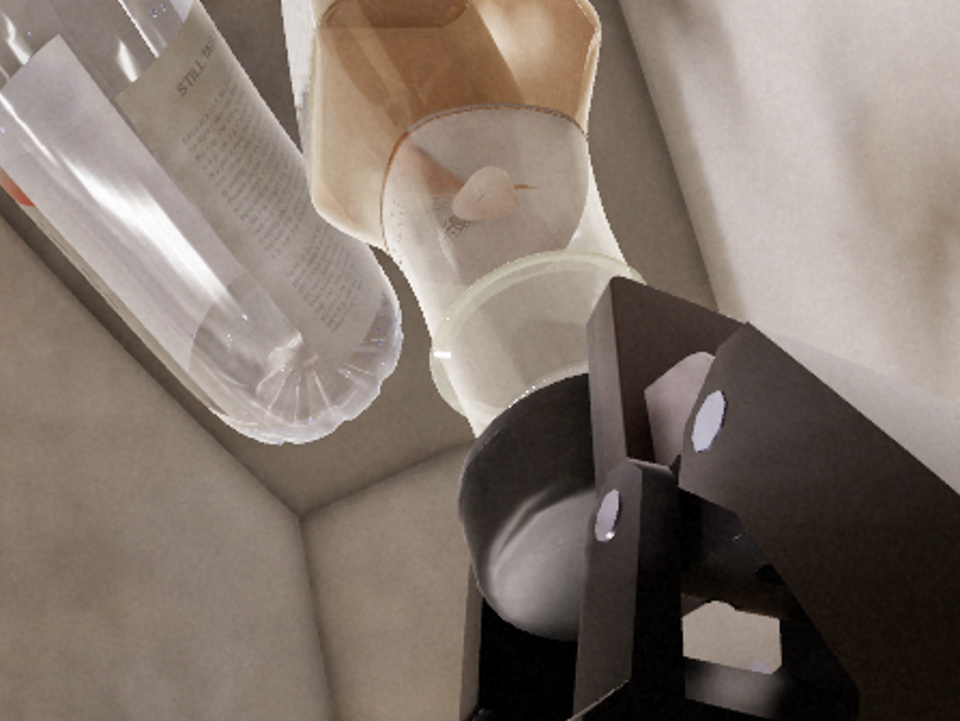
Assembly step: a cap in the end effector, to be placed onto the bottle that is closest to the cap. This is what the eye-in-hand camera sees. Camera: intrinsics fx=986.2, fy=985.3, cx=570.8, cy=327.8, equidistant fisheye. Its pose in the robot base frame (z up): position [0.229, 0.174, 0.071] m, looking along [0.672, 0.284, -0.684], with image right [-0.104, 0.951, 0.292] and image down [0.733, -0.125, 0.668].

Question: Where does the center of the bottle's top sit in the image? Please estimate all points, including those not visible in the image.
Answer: (582,432)

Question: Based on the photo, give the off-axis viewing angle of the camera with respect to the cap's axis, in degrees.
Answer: 49°

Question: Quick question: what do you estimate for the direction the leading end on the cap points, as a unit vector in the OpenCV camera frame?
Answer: [-0.20, -0.62, 0.76]

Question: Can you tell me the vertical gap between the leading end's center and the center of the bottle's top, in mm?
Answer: 14.1 mm

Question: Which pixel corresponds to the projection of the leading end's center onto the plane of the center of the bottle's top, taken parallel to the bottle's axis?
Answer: (569,401)

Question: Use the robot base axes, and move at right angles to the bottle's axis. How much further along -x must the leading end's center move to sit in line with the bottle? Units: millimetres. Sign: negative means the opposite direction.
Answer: -7.6

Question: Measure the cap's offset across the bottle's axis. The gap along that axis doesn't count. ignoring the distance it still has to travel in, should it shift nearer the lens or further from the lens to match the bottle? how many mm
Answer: further from the lens, 8.2 mm

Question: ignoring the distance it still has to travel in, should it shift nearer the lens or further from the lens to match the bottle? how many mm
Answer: further from the lens, 8.2 mm

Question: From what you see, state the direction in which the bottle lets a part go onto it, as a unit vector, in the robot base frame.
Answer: [0.00, 0.00, -1.00]

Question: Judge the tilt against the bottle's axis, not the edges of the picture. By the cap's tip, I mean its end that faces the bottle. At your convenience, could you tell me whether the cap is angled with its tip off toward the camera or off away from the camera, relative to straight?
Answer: Away

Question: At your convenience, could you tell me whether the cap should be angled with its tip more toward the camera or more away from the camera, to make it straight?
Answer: Toward

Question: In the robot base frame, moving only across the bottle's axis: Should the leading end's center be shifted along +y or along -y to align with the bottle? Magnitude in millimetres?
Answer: +y, 3.0 mm

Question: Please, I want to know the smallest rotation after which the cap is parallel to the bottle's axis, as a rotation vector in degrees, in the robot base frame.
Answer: [-6, 5, 0]

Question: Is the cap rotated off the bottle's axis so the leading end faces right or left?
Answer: right

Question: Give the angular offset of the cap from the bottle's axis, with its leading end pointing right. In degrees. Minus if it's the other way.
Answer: 4
